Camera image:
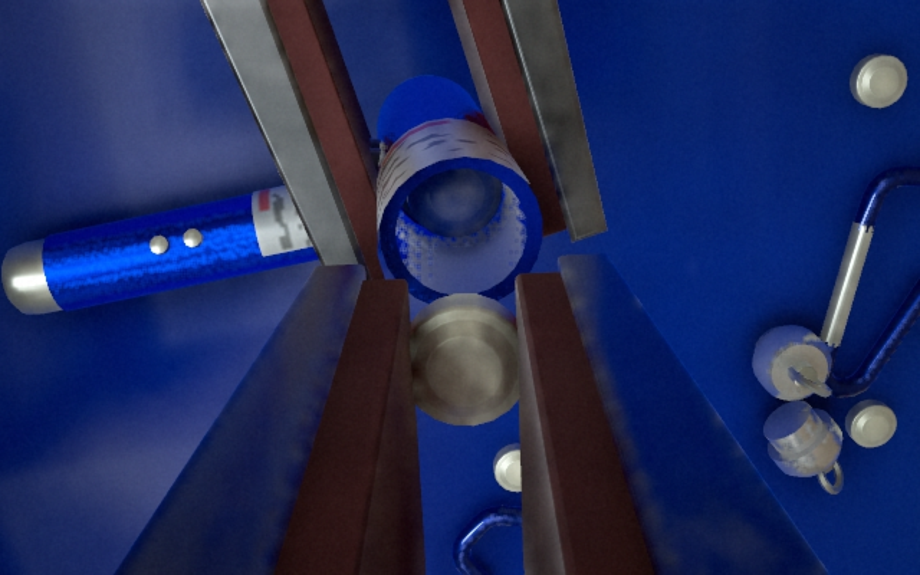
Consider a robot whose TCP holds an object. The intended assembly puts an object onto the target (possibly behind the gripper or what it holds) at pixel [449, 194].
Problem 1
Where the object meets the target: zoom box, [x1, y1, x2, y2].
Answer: [220, 30, 680, 490]
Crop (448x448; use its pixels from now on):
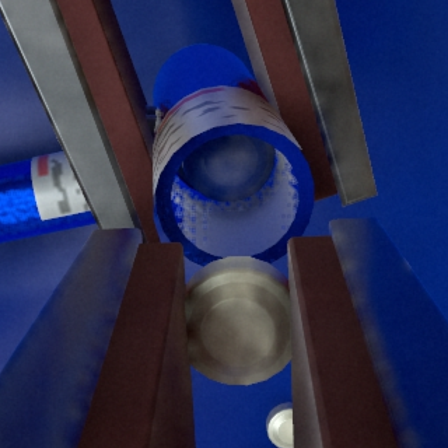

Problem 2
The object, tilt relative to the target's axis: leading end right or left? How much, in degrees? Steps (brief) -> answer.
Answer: Leading end at x=238, y=312
10 mm back along its center line: x=237, y=371
If it were straight, that would be at x=248, y=370
The difference has a component of 11.2 px left
At about 15.74 px/mm, that's 11.2 / 15.74 = 0.7 mm
Its tail end leans asin(0.7 / 10) = 4° that way, so its leading end points right
Final answer: Right, 4 deg

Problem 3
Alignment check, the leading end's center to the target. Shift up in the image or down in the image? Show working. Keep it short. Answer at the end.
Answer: Leading end at x=238, y=312, target at x=223, y=159
Gap along the axis ≈ 24.0 mm
Pushed straight on, it lands at x=223, y=220
Its miss has a component of 61.2 px down in the image
Scale that way ≈ 10.24 px/mm
Offset = 61.2 / 10.24 = 6.0 mm
Final answer: Up

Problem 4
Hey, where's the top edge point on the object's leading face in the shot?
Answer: x=239, y=254

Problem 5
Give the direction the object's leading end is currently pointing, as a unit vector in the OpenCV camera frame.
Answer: [0.01, -0.31, 0.95]
